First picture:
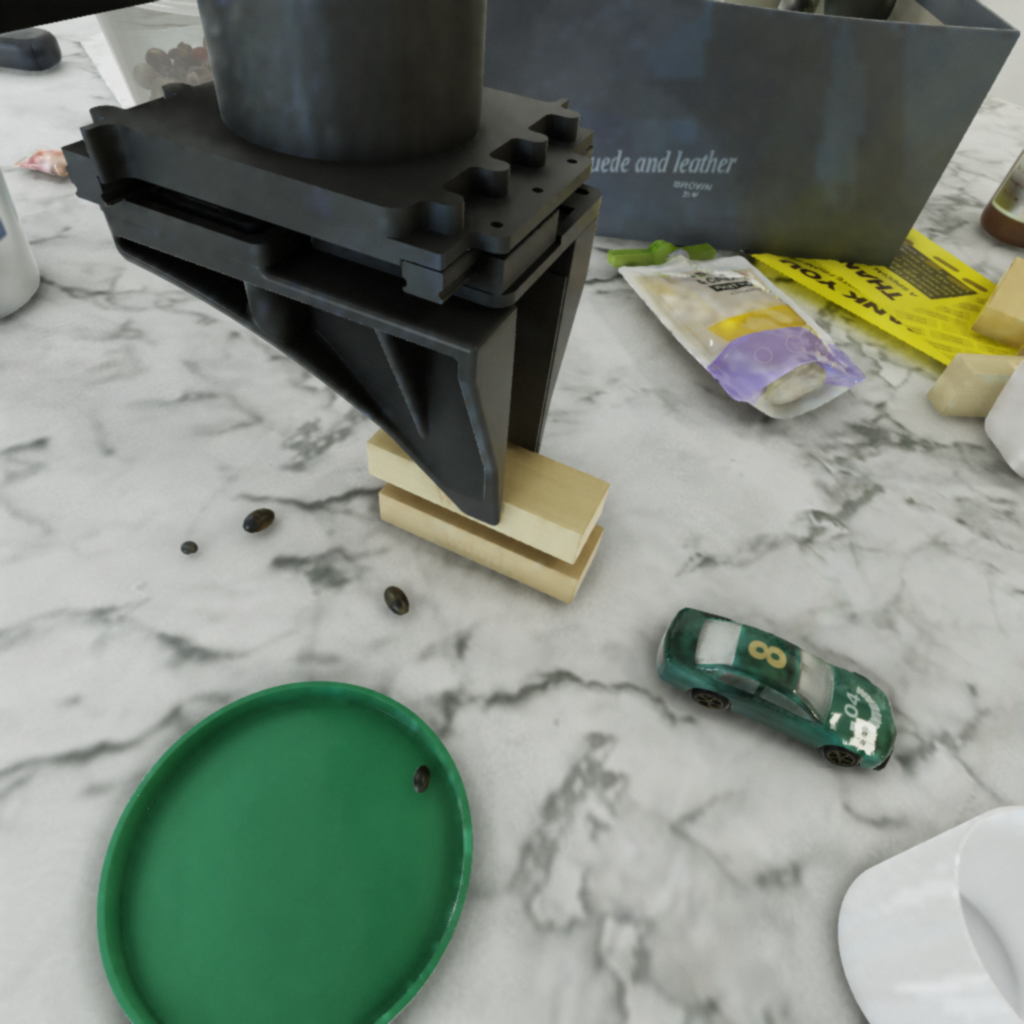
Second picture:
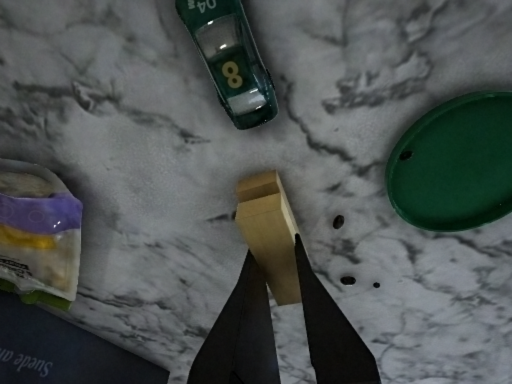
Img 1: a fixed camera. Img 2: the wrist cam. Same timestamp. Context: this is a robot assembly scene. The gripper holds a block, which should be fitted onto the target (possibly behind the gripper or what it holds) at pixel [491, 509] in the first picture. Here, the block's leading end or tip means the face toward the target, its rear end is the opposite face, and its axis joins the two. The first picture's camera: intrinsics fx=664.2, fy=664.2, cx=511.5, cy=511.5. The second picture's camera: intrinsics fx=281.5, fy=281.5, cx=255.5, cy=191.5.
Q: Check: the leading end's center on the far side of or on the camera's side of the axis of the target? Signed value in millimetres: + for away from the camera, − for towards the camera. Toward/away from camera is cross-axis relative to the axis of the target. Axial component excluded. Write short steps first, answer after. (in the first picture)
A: The first picture: leading end at [484, 493], target at [491, 509]
The second picture: leading end at [279, 245], target at [275, 234]
Let g be the gap along the axis, d the offset away from the first picture's camera, and s the offset to the right in the first picture
s ≈ -2.7 mm
In the first picture it looks 5.1 mm out along the axis: 0.64 g + 0.76 d + 0.01 s = 5.1
In the second picture it looks 1.9 mm across the axis (right is positive): -0.77 d - 0.64 s = 1.9
Solving: g = 8.3 mm, d = -0.2 mm
Answer: -0.2

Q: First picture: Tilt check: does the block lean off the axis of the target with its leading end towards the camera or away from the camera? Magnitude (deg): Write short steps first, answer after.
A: Leading end at [484, 493]
10 mm back along its center line: [487, 472]
If it were straight, that would be at [486, 473]
The difference has a component of 0.5 px away from the camera
At about 2.28 px/mm, that's 0.5 / 2.28 = 0.2 mm
Its rear end leans asin(0.2 / 10) = 1° that way, so its leading end points towards the camera
Answer: 1° towards

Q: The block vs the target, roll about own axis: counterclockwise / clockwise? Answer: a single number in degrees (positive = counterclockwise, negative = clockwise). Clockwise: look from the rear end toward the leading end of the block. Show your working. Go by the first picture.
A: Across its leading end, its midline runs from [388, 452] to [587, 538]
Matched to the target, that would run from [388, 452] to [588, 537]
So it's rolled about 1° clockwise
Answer: -1
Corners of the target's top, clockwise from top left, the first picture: [415, 446], [606, 527], [578, 582], [376, 492]
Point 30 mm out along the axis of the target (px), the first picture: [498, 447]
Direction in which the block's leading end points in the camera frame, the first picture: [-0.11, 0.65, 0.75]
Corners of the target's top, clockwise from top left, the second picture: [234, 192], [276, 180], [310, 269], [275, 277]
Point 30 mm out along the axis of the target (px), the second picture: [276, 271]
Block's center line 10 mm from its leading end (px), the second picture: [279, 257]
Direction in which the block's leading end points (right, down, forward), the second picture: [0.07, -0.54, 0.84]
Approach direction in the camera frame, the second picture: [0.05, -0.53, 0.84]
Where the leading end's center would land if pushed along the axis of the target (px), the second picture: [279, 236]
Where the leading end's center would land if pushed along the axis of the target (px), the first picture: [483, 509]
